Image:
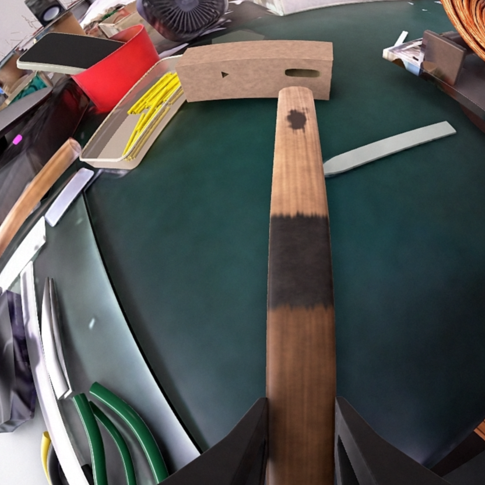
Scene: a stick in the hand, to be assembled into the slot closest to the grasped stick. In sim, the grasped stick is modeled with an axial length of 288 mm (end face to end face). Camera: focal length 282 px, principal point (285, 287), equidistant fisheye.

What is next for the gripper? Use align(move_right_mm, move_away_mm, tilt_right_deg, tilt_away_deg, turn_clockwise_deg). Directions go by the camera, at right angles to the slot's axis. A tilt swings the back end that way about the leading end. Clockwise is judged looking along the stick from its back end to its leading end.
align(3.4, -0.3, -5, 2, 0)
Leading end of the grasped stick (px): (295, 87)
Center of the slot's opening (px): (302, 73)
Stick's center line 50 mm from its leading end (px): (297, 133)
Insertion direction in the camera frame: [0.10, -0.96, 0.26]
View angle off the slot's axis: 31°
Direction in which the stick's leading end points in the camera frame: [0.00, -0.96, 0.28]
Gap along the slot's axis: 21 mm
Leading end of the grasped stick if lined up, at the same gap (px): (300, 87)
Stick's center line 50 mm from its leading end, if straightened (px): (288, 134)
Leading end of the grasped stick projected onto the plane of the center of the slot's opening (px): (297, 72)
